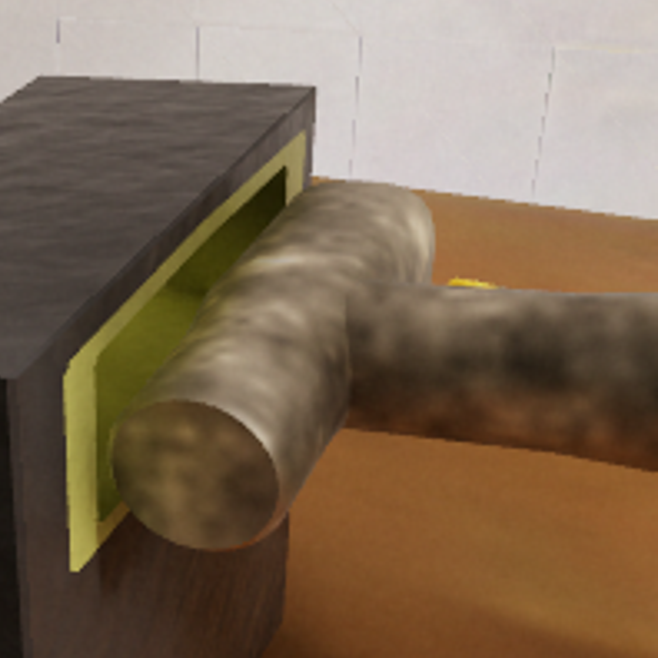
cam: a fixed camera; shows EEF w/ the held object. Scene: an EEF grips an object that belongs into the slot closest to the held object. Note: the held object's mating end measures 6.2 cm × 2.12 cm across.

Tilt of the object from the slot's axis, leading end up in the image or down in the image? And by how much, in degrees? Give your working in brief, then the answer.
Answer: Leading end at (198, 341)
30 mm back along its center line: (460, 364)
If it were straight, that would be at (458, 377)
The difference has a component of 13.1 px up in the image
At about 9.11 px/mm, that's 13.1 / 9.11 = 1.4 mm
Its tail end leans asin(1.4 / 30) = 3° that way, so its leading end points down in the image
Final answer: Down, 3°
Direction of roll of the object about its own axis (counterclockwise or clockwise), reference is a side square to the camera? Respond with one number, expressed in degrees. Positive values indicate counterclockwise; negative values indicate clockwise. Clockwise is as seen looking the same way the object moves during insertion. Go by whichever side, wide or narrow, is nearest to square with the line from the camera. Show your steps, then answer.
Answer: Across its leading end, its midline runs from (196, 290) to (200, 389)
Square to the camera, that would run from (205, 285) to (191, 395)
So it's rolled about 27° counterclockwise
Final answer: 27
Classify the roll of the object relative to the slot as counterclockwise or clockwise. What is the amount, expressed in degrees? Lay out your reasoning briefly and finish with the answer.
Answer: Across its leading end, its midline runs from (196, 290) to (200, 389)
Matched to the slot, that would run from (196, 290) to (199, 390)
So it's rolled about 1° counterclockwise
Final answer: Counterclockwise, 1°
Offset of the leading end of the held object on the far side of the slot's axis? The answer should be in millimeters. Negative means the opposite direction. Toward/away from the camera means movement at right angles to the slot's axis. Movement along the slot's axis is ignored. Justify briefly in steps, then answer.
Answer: Leading end at (198, 341), slot at (201, 328)
Gap along the axis ≈ 0.7 mm
Pushed straight in, it lands at (192, 340)
Its miss has a component of 6.8 px closer to the camera
Scale that way ≈ 2.59 px/mm
Offset = 6.8 / 2.59 = 2.6 mm
Final answer: -2.6
